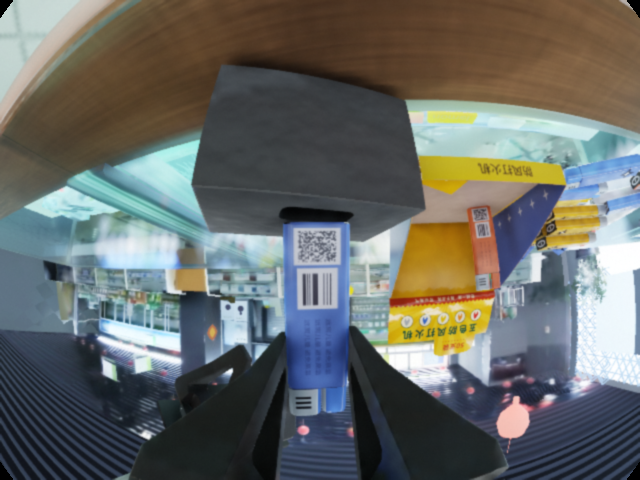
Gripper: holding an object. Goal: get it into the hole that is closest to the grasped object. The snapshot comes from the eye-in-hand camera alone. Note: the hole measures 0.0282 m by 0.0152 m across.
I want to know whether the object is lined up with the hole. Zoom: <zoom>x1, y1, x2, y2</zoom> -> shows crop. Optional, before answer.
<zoom>140, 100, 520, 480</zoom>
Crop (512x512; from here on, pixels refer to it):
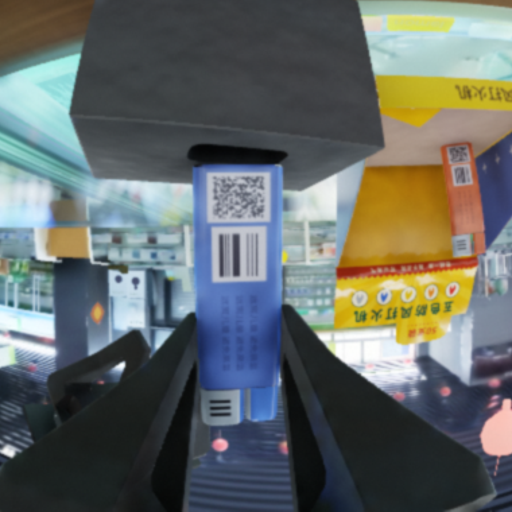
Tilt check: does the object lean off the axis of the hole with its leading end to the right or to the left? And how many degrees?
0°
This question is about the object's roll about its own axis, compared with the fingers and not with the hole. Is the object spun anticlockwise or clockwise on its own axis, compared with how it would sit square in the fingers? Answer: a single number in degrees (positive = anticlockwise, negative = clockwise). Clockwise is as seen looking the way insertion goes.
-6
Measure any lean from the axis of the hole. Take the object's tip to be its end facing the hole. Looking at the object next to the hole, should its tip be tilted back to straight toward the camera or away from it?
Its tip should be tilted back away from the camera.
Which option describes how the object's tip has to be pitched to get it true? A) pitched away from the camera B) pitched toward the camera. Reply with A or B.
A
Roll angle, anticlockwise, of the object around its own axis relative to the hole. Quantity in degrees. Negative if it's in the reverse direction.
11
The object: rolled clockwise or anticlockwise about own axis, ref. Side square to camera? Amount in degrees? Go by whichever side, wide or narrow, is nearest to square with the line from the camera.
5° clockwise
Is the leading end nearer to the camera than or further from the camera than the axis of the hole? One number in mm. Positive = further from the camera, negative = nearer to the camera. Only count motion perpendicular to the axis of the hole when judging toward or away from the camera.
0
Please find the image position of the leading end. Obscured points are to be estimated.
[237, 165]
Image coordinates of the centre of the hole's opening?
[237, 156]
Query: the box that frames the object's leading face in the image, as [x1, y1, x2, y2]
[191, 164, 284, 166]
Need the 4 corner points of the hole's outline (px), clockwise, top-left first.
[192, 142], [293, 152], [273, 167], [184, 160]
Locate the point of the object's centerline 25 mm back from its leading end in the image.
[237, 252]
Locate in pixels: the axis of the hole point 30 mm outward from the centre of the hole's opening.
[237, 262]
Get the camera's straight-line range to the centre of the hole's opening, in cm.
10.3 cm
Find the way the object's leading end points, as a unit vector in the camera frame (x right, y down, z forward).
[-0.01, -1.00, -0.02]
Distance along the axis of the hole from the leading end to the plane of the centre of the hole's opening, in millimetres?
3 mm
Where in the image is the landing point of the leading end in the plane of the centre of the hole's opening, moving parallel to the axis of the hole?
[237, 155]
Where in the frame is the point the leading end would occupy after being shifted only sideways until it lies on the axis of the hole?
[237, 165]
